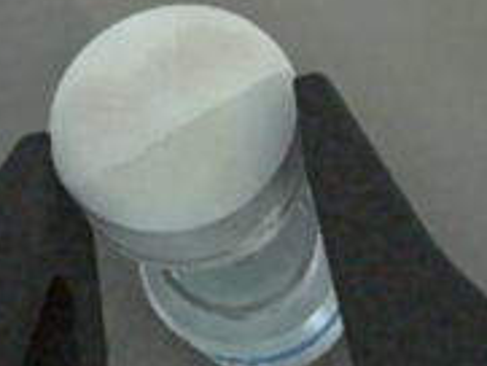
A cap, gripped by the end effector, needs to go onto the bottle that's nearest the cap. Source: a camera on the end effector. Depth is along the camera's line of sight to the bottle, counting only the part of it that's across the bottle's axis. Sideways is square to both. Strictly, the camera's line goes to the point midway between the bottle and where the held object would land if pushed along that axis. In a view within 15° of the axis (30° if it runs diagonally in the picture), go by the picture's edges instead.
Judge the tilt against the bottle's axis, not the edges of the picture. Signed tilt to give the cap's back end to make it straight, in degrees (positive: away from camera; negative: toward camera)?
-3.8°

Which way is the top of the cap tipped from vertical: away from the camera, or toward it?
away

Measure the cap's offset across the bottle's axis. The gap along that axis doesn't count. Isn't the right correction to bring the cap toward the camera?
Yes
